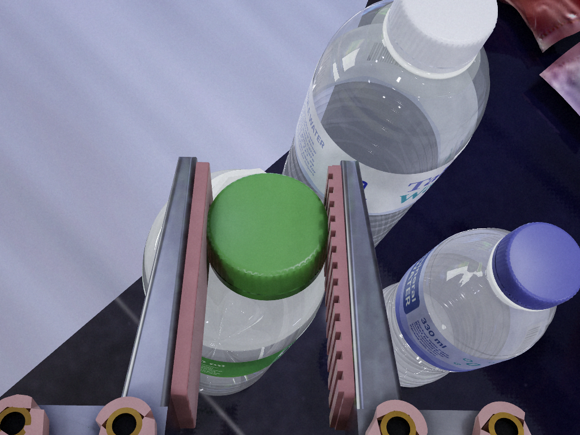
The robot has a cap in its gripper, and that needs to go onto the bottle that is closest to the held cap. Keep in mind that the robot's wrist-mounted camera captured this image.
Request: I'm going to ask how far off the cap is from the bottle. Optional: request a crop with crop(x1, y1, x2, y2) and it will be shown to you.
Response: crop(100, 80, 440, 420)
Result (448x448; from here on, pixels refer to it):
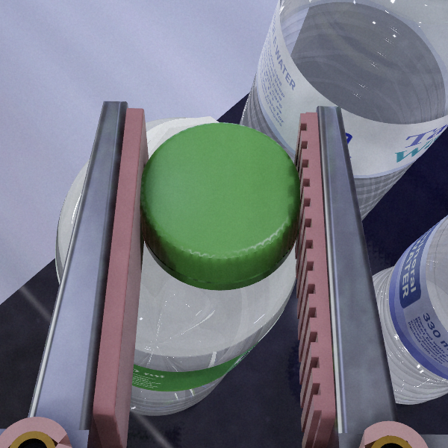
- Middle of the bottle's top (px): (197, 170)
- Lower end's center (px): (220, 218)
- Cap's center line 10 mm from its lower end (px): (220, 190)
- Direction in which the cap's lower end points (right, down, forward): [-0.03, 0.53, 0.85]
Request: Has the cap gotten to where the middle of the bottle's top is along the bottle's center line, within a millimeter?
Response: No
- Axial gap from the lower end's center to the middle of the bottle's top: 9 mm
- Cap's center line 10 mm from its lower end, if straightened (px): (226, 202)
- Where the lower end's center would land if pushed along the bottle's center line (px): (215, 231)
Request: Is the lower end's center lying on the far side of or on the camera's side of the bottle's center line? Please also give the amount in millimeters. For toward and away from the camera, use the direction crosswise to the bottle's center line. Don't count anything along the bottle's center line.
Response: 11 mm to the camera's side
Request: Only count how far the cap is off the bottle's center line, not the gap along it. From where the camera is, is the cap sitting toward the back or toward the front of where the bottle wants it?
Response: front
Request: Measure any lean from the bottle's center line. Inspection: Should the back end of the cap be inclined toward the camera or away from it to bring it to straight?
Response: The back end should be inclined 11° toward the camera.
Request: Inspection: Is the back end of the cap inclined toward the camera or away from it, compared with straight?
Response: The back end is inclined 11° away from the camera.
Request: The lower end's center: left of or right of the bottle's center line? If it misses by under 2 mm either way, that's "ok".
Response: Right
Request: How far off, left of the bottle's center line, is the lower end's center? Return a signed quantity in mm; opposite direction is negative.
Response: -7
